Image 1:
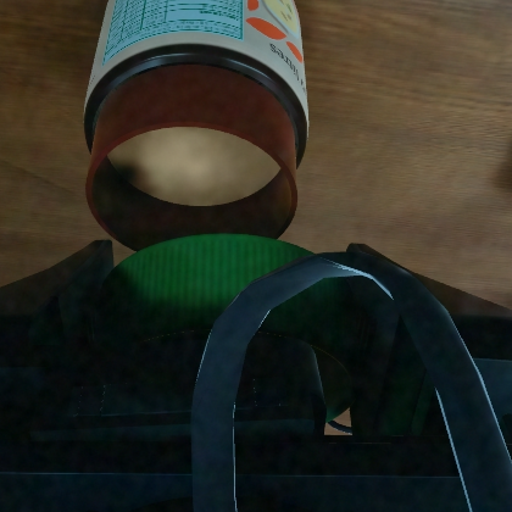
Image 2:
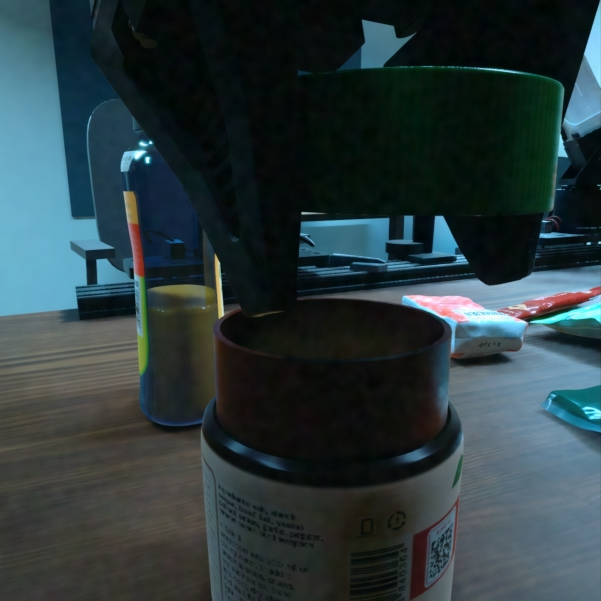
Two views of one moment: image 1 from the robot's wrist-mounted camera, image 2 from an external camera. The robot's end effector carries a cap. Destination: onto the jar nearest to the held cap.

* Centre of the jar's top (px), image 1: (191, 202)
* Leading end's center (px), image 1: (226, 311)
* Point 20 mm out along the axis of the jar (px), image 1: (187, 259)
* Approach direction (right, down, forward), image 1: [0.02, -0.83, 0.56]
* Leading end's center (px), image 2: (392, 205)
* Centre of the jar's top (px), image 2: (330, 322)
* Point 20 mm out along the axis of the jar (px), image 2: (330, 244)
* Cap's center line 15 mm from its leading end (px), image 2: (395, 138)
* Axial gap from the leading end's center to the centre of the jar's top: 29.3 mm
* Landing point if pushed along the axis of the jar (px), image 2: (389, 326)
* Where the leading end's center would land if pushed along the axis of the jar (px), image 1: (228, 226)
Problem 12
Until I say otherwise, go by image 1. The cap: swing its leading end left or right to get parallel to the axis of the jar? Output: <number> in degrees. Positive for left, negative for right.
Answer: -0.5
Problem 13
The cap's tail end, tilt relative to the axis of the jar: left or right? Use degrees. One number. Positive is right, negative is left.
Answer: 0.5
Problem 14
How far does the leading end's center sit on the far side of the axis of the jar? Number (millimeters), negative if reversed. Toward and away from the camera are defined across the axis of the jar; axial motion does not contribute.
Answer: 9.9
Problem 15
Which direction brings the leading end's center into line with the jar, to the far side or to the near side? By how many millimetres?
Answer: 9.9 mm to the near side
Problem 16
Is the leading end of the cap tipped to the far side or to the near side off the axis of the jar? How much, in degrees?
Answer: 0.9° to the near side
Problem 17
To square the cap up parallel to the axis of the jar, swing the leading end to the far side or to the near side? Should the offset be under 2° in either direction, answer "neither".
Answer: neither
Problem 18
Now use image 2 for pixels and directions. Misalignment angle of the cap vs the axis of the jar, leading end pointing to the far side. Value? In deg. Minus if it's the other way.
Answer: 0.5
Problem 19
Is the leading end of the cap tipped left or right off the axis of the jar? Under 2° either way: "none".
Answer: none
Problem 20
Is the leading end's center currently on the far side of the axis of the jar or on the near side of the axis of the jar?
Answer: Near side
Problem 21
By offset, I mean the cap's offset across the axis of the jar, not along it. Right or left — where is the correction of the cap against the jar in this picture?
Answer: Left
